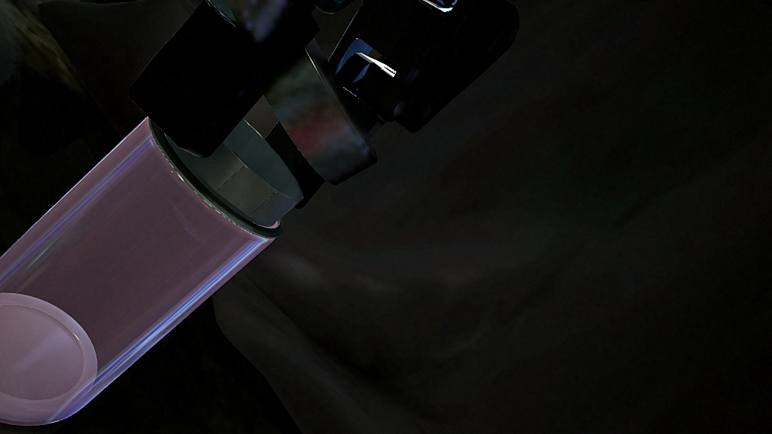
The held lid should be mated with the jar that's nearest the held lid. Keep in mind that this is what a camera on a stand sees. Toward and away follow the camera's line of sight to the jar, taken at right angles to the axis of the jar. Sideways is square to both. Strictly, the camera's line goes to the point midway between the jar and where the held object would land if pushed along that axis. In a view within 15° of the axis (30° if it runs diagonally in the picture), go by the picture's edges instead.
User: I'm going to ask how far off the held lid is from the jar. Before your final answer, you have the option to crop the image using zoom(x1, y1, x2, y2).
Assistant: zoom(170, 0, 440, 270)
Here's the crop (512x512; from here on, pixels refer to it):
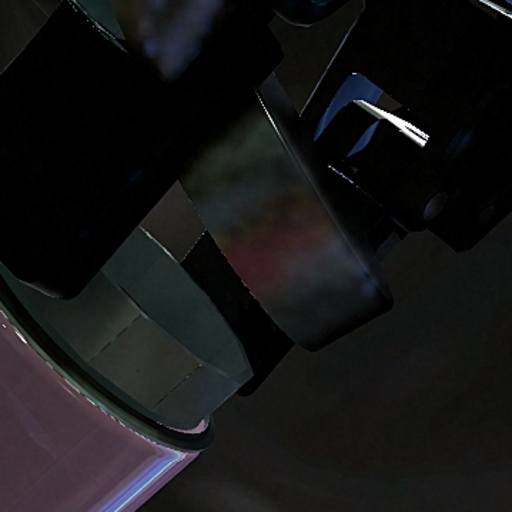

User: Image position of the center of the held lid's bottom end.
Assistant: (233, 209)

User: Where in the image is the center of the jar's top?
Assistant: (156, 278)

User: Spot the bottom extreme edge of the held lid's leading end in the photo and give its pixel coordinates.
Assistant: (318, 346)

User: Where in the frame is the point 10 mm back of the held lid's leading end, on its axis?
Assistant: (297, 170)

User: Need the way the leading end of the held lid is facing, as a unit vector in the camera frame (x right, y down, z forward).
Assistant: [-0.87, 0.48, 0.12]

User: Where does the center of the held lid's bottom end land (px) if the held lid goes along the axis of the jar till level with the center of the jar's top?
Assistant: (157, 278)

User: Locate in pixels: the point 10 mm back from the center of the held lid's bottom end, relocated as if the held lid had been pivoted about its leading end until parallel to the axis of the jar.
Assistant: (289, 158)

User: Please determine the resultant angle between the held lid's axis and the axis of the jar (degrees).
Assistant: 12
